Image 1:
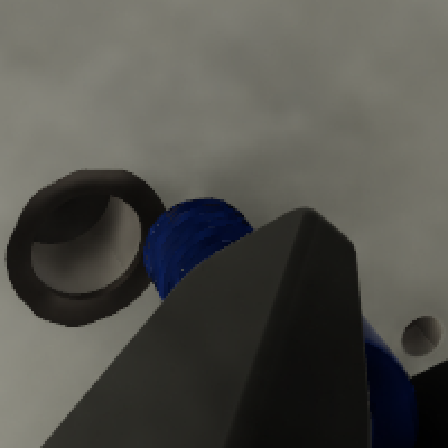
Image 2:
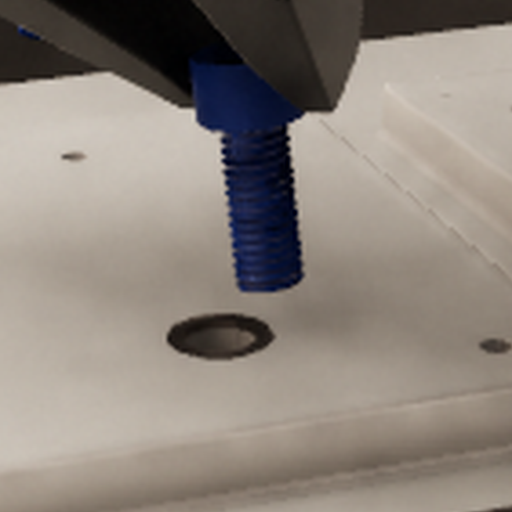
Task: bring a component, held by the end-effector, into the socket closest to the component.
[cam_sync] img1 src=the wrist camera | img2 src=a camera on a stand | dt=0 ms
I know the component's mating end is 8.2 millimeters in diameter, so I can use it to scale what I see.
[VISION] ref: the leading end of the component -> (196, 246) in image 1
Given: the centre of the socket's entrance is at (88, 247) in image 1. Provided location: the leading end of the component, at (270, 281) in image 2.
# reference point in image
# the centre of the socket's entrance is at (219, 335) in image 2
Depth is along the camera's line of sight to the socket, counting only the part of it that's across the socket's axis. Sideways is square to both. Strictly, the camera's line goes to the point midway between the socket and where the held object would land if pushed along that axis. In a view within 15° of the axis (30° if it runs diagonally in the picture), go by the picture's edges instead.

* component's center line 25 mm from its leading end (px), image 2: (248, 77)
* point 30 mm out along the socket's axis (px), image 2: (213, 93)
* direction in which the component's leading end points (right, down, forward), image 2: [0.13, 0.94, 0.32]
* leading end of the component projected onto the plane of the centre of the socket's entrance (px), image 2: (270, 322)
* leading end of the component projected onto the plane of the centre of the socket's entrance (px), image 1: (175, 214)
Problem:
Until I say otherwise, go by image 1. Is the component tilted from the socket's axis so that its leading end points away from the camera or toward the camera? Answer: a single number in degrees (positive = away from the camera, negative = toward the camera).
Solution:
+6
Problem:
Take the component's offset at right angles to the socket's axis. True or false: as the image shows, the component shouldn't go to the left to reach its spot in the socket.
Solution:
False
